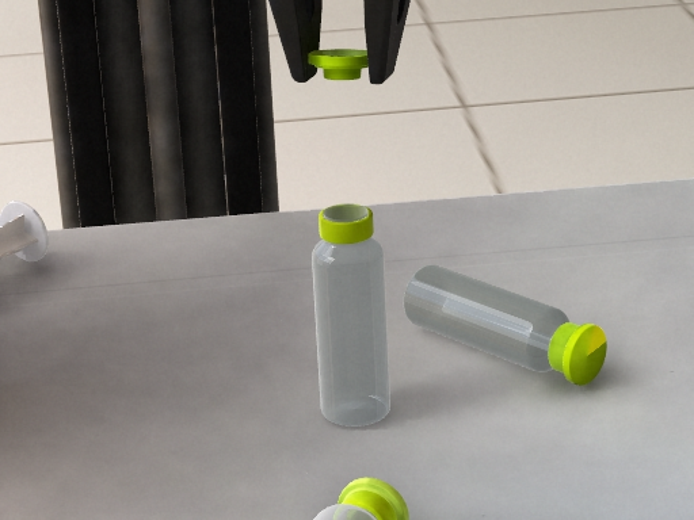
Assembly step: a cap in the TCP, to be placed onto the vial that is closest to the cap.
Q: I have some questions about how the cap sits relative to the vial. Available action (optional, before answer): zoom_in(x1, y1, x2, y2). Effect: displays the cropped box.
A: zoom_in(230, 40, 500, 310)
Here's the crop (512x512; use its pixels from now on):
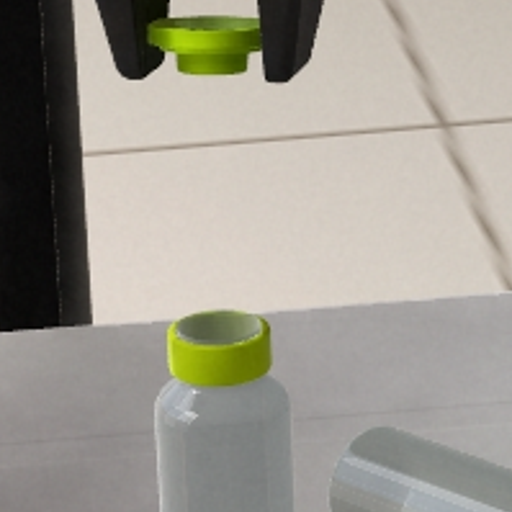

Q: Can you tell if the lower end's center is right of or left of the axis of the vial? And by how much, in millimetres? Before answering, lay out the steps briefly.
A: Lower end at (212, 71), vial at (218, 327)
Gap along the axis ≈ 35.9 mm
Pushed straight on, it lands at (223, 320)
Its miss has a component of 4.5 px right
Scale that way ≈ 7.28 px/mm
Offset = 4.5 / 7.28 = 0.6 mm
Answer: Right, 0.6 mm

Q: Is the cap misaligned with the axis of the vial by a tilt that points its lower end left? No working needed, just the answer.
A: Yes

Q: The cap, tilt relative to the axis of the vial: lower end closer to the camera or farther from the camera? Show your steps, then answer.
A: If it were straight, the cap would be seen about 72° from end-on
It's seen about 83° from end-on
Its top leans 83 - 72 = 11° farther from the camera, so its lower end points closer to the camera
Answer: Closer

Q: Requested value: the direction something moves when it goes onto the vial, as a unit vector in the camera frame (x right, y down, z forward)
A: [0.04, 0.92, 0.39]

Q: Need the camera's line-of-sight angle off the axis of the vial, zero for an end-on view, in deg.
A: 68°
